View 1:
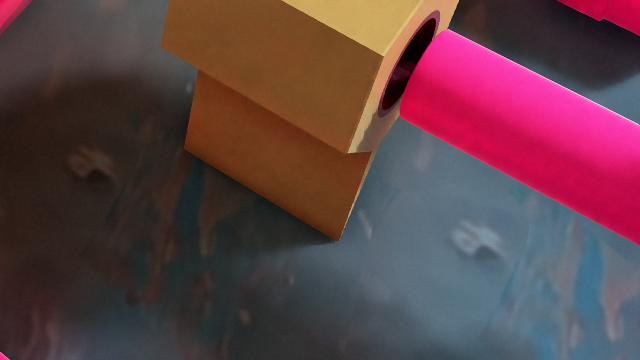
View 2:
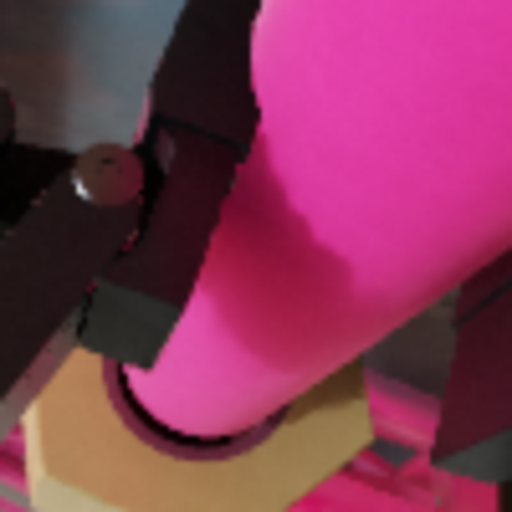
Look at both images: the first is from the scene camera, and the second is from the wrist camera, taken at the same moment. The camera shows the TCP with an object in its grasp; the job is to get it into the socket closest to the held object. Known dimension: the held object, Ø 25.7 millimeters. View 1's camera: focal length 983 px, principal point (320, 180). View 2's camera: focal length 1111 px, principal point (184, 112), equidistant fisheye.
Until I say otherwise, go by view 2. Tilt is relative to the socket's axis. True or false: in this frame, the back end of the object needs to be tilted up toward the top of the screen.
True
